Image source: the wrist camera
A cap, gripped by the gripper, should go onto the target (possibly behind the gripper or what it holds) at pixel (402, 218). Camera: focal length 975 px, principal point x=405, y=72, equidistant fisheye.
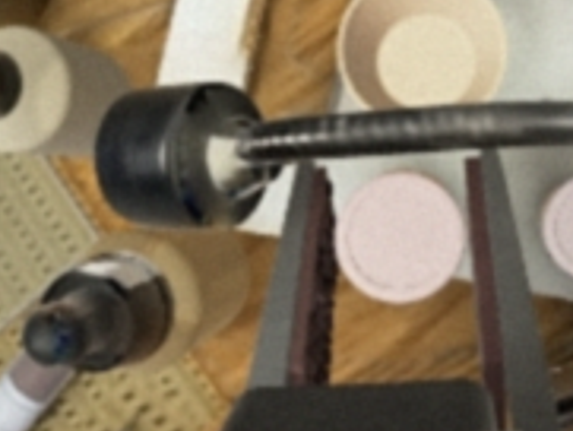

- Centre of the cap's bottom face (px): x=401, y=239
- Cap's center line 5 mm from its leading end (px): x=399, y=236
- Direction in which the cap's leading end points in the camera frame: [0.06, 0.24, 0.97]
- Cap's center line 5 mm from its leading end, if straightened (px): x=399, y=241
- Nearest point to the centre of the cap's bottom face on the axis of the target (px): x=391, y=227
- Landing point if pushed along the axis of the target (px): x=411, y=228
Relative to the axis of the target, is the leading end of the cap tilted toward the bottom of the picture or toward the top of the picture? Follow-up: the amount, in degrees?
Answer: Hard to tell from this view: somewhere between 12.0 degrees up and 16.0 degrees down. A closer look or another angle would help.
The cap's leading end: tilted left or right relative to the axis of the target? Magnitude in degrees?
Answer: Unclear from this view: probably between 9.0 degrees left and 20.0 degrees right. A closer look or another angle would help.
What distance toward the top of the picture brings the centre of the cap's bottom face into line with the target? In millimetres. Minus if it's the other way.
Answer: 2.2
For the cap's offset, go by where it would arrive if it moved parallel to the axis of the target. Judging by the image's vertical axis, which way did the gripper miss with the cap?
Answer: Down
